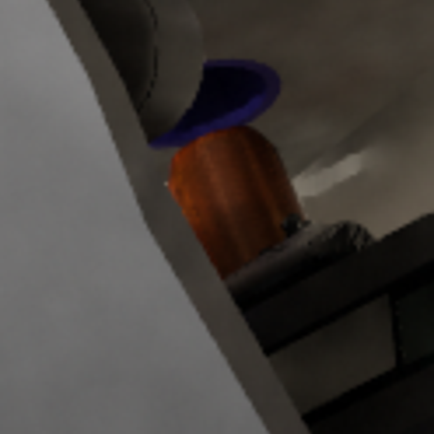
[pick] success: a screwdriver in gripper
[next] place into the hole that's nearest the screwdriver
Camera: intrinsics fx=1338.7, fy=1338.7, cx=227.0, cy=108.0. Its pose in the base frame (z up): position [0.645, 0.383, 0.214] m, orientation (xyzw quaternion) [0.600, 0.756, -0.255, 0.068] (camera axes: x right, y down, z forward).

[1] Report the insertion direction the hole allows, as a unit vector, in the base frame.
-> [-0.83, -0.55, 0.00]
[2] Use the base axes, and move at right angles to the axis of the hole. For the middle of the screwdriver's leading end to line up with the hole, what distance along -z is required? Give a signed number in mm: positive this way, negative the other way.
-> -4.4
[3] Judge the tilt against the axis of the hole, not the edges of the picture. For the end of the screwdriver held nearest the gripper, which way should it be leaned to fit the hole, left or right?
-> left
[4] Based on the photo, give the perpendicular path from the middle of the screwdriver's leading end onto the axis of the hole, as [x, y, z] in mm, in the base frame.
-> [-0.1, 0.2, 4.4]
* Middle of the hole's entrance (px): [193, 106]
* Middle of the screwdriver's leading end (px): [214, 151]
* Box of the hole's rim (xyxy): [116, 66, 268, 142]
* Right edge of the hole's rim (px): [269, 84]
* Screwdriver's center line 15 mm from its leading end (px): [251, 237]
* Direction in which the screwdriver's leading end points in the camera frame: [-0.36, -0.83, 0.42]
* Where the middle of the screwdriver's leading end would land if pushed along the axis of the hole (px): [204, 115]
